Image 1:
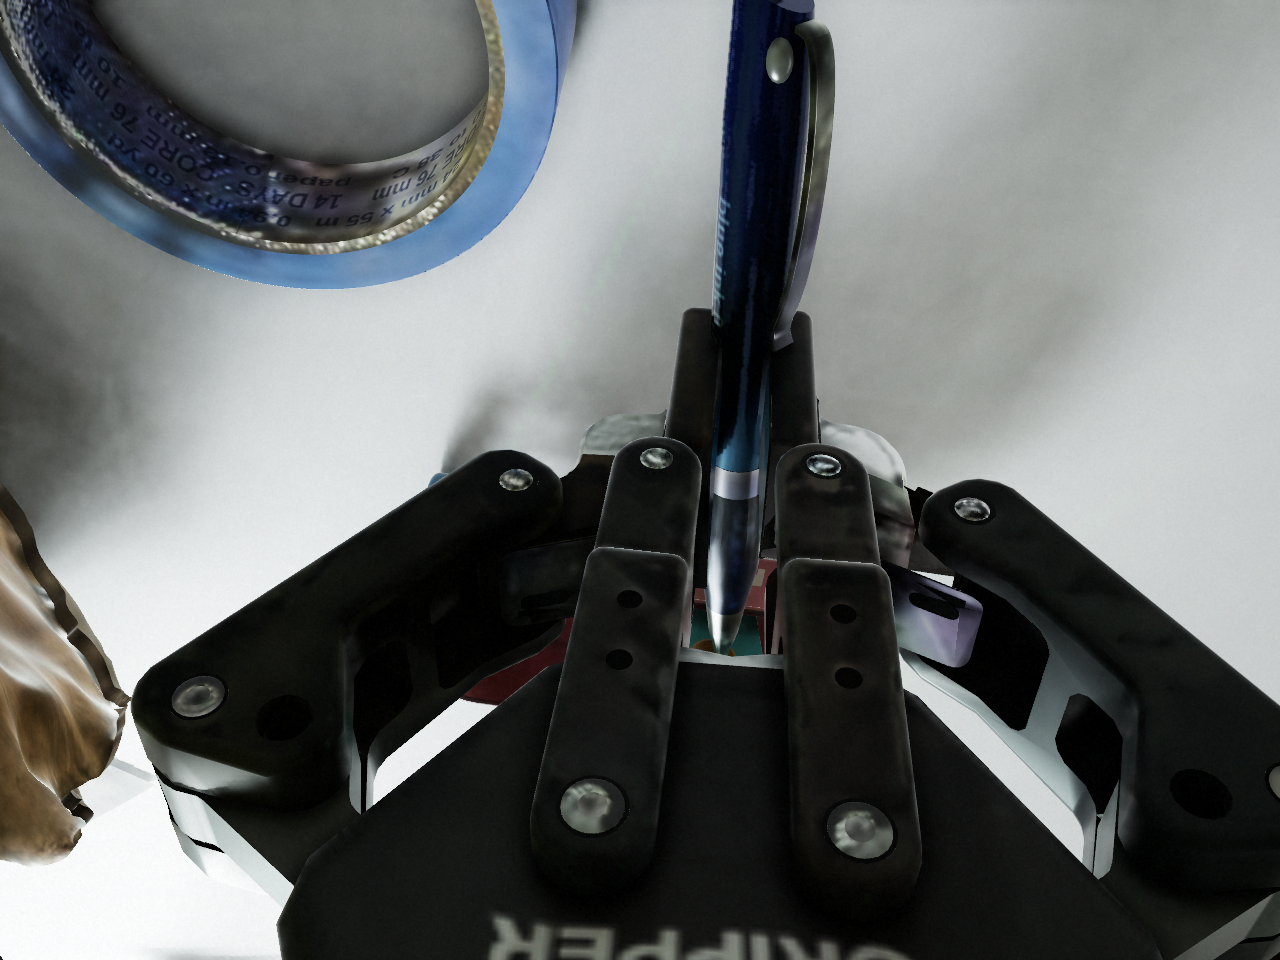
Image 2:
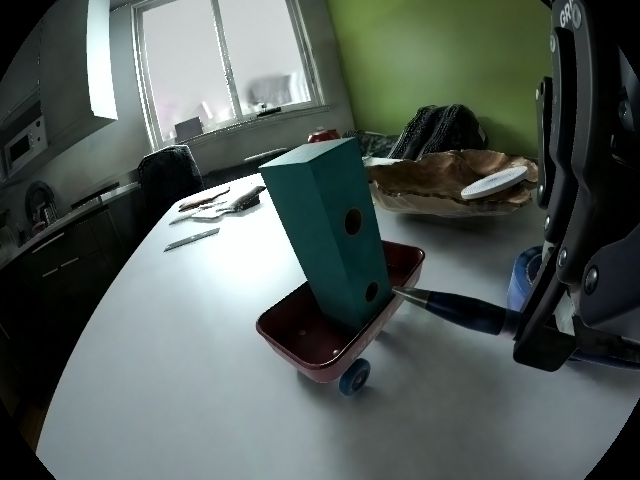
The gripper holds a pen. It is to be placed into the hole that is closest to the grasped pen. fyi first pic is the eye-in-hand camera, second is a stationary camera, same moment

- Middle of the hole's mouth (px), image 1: (712, 659)
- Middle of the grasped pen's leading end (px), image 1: (721, 653)
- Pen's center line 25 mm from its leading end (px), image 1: (728, 562)
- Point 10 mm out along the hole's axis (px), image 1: (722, 632)
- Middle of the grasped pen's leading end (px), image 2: (392, 289)
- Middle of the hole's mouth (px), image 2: (371, 291)
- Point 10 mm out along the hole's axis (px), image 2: (391, 298)
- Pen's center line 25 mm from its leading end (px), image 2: (452, 307)
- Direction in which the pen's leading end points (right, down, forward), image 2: [-0.80, -0.22, 0.55]
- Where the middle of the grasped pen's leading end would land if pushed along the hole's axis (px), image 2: (370, 281)
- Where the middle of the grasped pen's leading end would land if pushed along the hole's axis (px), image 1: (711, 682)
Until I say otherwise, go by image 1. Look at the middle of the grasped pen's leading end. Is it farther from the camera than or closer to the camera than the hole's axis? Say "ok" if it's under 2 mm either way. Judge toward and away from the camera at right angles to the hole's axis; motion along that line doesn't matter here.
Closer
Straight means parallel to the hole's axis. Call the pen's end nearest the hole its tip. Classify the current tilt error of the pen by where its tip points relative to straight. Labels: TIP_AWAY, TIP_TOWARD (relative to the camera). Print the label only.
TIP_TOWARD
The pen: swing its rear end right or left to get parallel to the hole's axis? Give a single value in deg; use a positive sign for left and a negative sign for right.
-10
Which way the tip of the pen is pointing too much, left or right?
It points too much to the right.
